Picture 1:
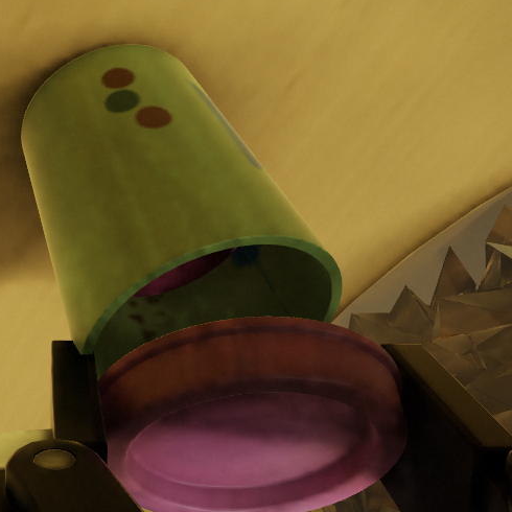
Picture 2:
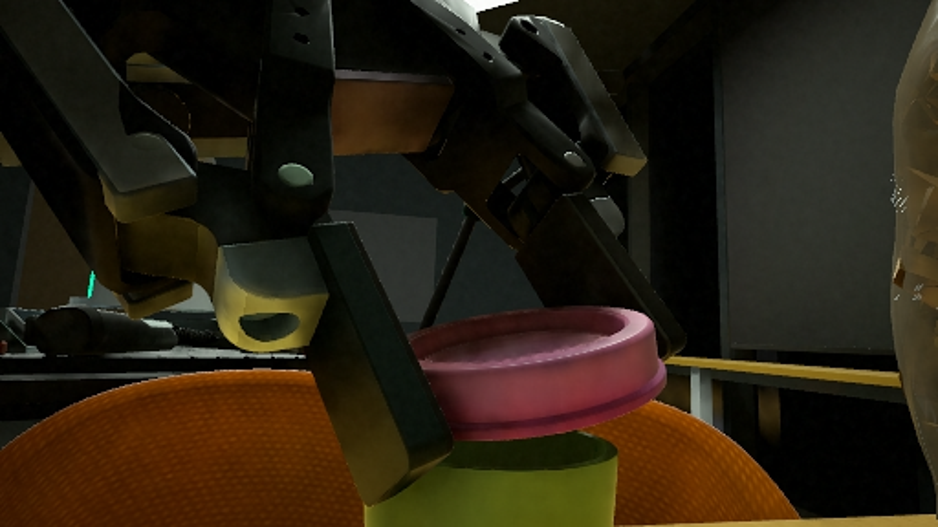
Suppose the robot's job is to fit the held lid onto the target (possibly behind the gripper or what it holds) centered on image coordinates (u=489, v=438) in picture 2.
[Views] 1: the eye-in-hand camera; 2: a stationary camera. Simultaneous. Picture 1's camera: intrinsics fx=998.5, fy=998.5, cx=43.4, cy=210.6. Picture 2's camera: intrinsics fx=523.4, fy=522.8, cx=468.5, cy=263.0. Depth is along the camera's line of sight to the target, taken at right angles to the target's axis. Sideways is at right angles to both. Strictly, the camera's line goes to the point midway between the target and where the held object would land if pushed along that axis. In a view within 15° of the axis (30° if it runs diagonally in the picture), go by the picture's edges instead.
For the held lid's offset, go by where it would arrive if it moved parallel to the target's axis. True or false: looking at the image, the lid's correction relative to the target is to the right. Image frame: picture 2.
False
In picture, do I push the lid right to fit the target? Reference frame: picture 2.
No
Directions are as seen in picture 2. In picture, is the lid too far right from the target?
Yes
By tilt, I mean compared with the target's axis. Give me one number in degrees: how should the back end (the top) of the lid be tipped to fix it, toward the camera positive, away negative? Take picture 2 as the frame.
-12°
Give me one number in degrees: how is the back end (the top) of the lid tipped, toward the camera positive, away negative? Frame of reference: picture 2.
+12°
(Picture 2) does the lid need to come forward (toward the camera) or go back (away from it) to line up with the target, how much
back, 3.6 mm
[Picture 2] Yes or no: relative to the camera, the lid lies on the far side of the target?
No
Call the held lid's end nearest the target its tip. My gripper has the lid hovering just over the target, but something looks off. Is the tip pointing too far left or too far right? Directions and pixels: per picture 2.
Too far right.
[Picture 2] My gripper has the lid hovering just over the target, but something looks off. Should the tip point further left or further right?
Further left.
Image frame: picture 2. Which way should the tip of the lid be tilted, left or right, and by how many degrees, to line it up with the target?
Left, 9 degrees
